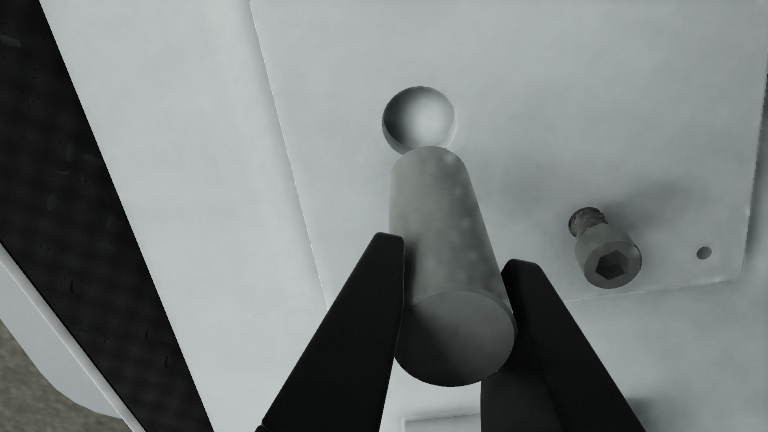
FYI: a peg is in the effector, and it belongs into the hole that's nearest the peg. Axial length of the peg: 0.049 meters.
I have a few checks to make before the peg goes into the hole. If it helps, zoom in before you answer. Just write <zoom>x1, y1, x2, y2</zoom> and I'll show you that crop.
<zoom>210, 22, 620, 432</zoom>
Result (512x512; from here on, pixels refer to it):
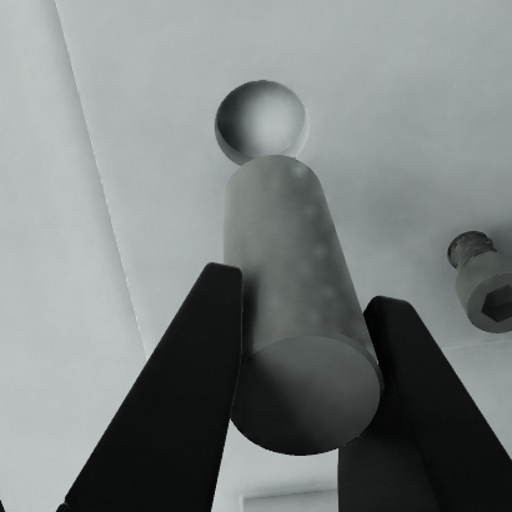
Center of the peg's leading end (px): (272, 201)
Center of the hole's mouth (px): (261, 126)
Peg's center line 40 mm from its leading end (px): (296, 345)
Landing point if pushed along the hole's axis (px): (267, 150)
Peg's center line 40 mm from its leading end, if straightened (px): (289, 347)
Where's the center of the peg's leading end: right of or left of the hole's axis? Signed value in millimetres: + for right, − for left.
+0.5
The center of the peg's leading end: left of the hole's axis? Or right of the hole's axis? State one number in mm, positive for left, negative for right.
-0.5
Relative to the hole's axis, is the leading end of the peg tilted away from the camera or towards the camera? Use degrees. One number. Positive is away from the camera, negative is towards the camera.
0
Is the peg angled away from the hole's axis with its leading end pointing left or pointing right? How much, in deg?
Left, 1°
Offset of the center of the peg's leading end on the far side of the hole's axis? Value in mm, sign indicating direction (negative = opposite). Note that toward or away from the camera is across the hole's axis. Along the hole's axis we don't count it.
+4.7
